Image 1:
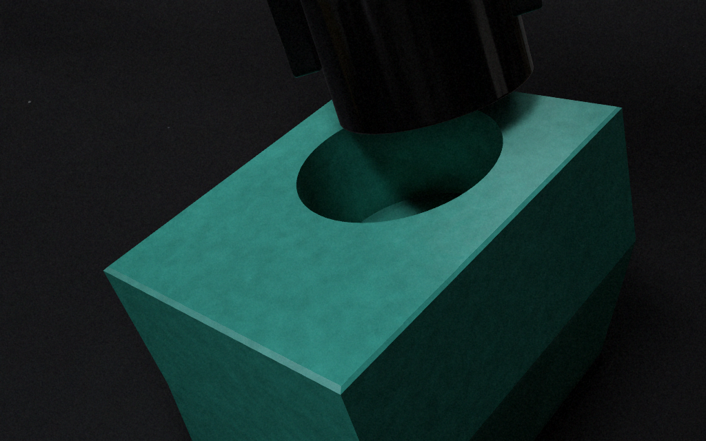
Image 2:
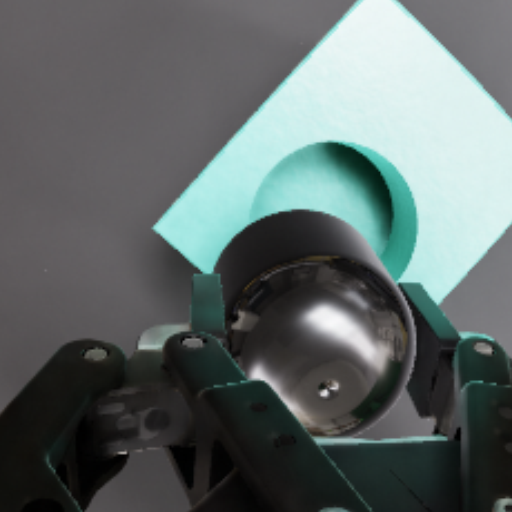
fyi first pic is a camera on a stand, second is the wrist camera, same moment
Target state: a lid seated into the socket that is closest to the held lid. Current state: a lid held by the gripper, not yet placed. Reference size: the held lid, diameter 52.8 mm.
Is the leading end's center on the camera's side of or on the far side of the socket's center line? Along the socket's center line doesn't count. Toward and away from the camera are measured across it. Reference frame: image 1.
Far side

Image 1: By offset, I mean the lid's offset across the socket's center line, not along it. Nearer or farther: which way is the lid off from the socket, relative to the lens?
Farther

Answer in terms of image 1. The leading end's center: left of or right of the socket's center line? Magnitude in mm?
Right, 14 mm

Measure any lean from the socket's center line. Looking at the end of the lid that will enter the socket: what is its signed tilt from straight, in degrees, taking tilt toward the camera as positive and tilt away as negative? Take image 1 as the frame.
10°

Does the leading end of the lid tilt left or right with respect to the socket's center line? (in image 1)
Right

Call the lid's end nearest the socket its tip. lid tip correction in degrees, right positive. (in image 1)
-2
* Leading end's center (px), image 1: [434, 92]
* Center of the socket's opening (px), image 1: [397, 157]
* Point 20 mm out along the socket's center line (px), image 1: [377, 88]
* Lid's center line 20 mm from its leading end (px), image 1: [413, 19]
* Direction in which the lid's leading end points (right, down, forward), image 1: [0.30, 0.87, 0.39]
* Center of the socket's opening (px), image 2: [335, 228]
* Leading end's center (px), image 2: [296, 292]
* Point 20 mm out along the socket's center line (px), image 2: [347, 238]
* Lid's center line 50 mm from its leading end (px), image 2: [325, 383]
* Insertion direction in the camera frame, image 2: [0.08, -0.21, 0.98]
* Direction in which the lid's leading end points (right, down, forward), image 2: [0.03, -0.38, 0.93]
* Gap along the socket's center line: 6 mm
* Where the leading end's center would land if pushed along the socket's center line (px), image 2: [294, 288]
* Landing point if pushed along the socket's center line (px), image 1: [439, 111]

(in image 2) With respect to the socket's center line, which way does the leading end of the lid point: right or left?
Left
